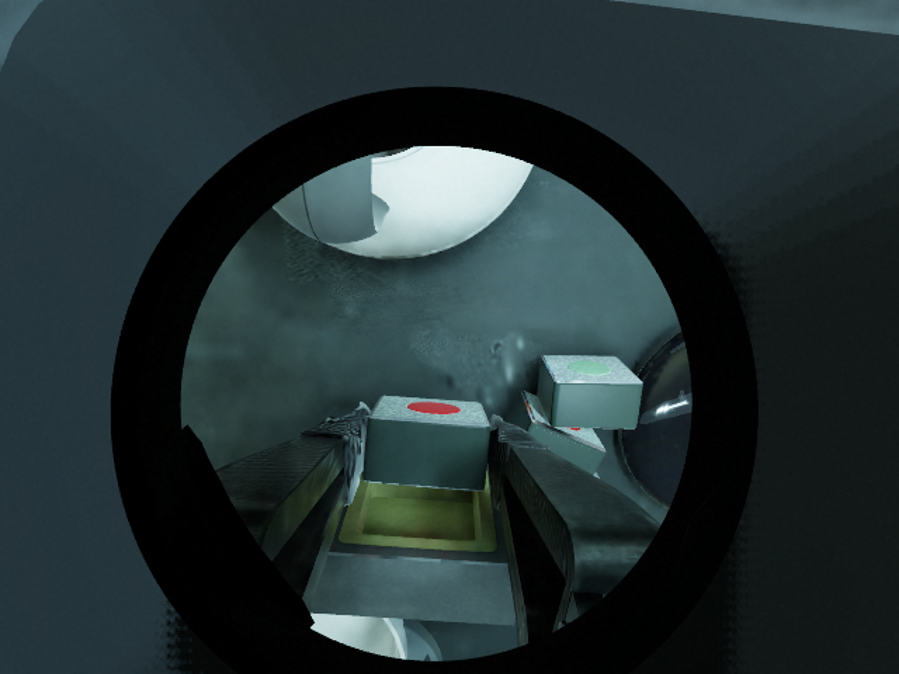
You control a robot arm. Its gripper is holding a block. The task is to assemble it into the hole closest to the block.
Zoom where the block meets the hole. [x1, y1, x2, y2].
[290, 360, 540, 610]
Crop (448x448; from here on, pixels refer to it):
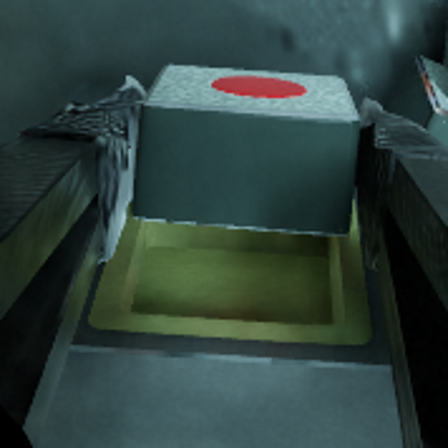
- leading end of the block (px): [243, 199]
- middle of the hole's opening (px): [238, 252]
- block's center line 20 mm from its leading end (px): [253, 95]
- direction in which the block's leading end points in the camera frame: [-0.09, 1.00, 0.01]
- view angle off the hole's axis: 55°
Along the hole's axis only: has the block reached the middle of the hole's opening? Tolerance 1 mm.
no
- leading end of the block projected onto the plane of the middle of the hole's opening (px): [238, 257]
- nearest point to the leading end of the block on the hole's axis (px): [243, 195]
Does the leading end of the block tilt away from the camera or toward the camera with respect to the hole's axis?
toward
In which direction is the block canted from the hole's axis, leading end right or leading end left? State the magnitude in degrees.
left, 1°
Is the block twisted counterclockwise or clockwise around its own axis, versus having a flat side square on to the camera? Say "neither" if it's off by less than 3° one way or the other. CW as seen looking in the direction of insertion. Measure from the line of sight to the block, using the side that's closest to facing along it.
neither
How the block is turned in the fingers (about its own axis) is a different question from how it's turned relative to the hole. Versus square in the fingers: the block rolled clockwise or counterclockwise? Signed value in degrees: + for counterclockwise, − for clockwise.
0
